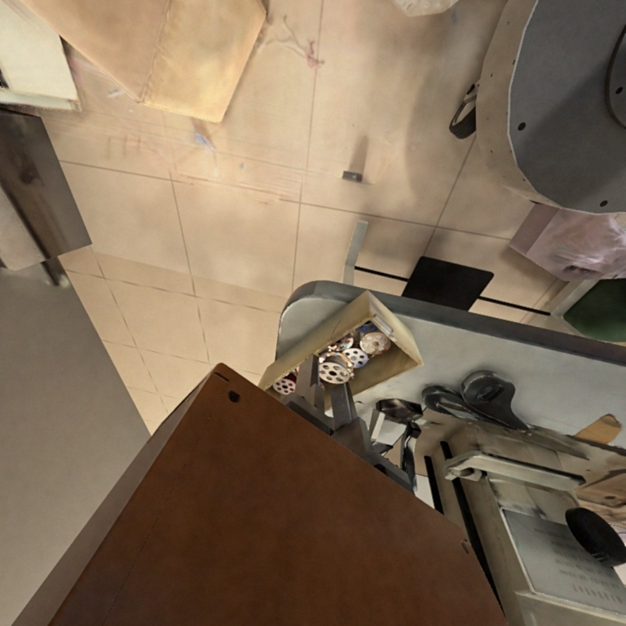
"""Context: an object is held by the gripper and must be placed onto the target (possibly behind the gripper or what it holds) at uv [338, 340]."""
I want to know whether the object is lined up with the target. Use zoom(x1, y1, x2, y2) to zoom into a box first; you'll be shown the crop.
zoom(310, 290, 410, 390)
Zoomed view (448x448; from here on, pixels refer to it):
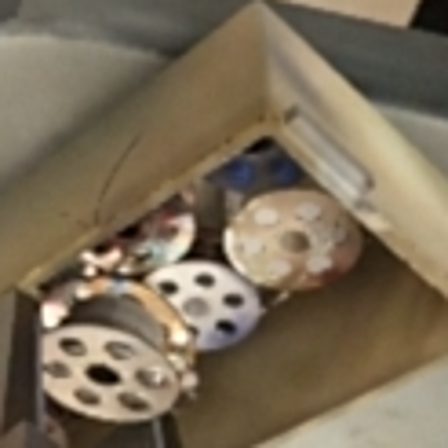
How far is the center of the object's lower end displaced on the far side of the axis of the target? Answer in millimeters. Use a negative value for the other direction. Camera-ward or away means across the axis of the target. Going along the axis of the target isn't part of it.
-2.0
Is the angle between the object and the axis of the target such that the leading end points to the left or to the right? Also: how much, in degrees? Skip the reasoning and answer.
right, 6°
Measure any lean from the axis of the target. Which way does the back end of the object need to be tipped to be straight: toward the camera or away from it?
The back end needs to be tipped toward the camera.
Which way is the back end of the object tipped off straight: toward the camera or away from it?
The back end is tipped away from the camera.
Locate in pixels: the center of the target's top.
(127, 225)
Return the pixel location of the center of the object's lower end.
(114, 323)
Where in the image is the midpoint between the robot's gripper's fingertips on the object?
(66, 382)
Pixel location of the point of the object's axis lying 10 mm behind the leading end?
(103, 369)
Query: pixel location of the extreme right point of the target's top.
(194, 233)
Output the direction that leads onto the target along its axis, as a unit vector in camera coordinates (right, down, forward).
[0.16, -0.57, 0.80]
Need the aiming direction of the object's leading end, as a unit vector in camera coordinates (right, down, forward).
[0.27, -0.64, 0.72]
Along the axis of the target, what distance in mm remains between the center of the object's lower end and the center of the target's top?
27.8 mm
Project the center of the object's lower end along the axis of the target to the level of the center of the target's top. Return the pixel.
(126, 218)
